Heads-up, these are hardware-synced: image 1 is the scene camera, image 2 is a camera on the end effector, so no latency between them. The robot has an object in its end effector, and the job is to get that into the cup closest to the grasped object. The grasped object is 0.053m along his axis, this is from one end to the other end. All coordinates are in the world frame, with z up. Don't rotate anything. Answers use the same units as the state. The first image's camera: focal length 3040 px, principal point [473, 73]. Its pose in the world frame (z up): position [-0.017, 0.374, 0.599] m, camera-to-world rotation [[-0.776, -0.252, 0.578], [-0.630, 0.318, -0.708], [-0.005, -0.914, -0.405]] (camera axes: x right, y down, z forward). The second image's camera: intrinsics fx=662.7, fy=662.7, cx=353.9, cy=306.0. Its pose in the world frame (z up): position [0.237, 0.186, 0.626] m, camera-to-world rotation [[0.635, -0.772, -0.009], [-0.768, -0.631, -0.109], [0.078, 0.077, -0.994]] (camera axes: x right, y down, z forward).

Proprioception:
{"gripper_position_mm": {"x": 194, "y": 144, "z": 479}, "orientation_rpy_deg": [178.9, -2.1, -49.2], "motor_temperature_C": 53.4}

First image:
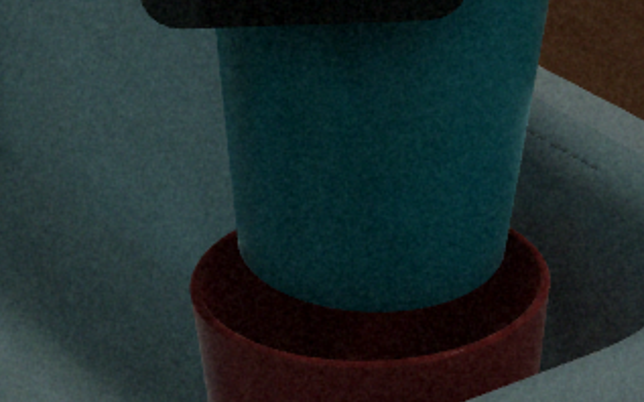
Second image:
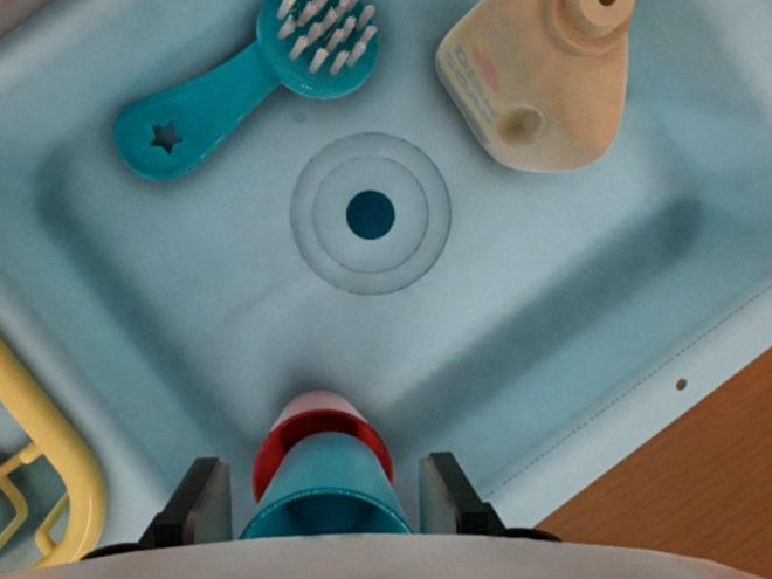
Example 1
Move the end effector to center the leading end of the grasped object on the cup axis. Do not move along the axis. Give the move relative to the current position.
{"x": -1, "y": 2, "z": 0}
